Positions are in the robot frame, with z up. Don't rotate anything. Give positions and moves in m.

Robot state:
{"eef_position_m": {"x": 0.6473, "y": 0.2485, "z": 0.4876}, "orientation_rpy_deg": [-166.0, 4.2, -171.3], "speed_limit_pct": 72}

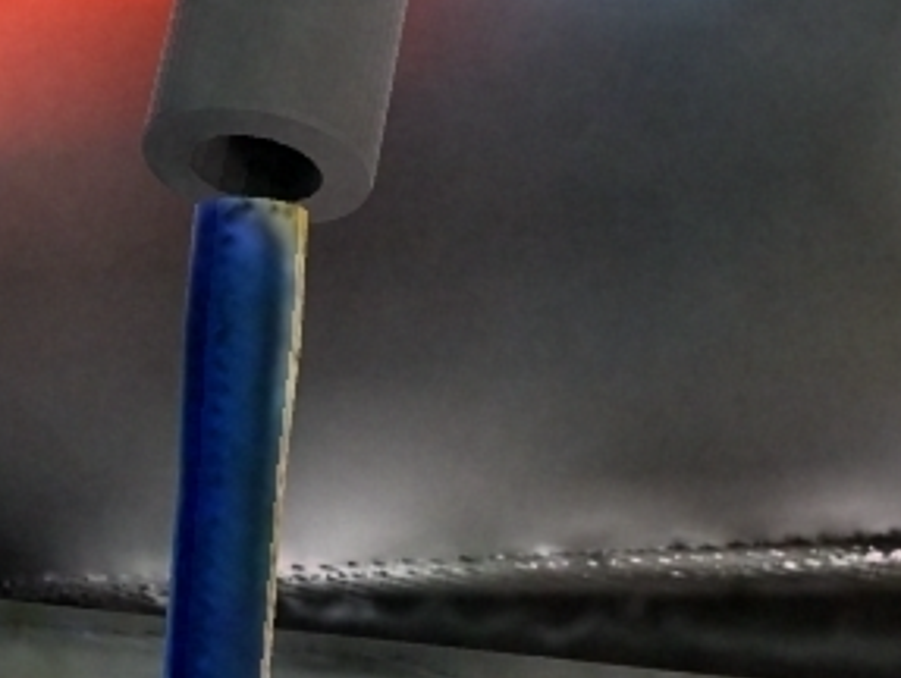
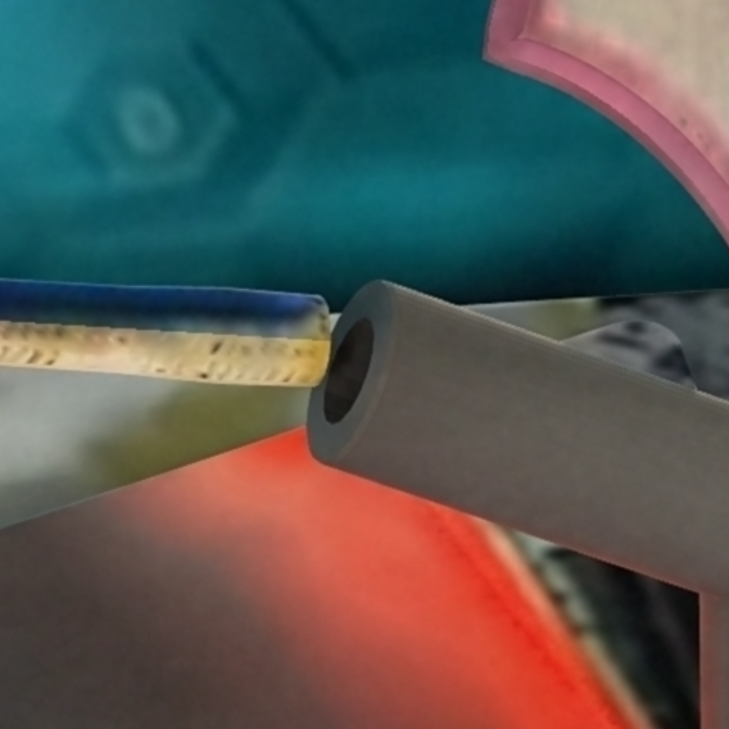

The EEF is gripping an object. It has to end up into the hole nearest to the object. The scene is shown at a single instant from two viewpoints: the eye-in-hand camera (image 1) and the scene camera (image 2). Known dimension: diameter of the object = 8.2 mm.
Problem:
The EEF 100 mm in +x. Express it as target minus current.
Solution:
{"x": 0.1000, "y": 0.0000, "z": 0.0000}

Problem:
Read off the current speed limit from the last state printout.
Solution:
72%
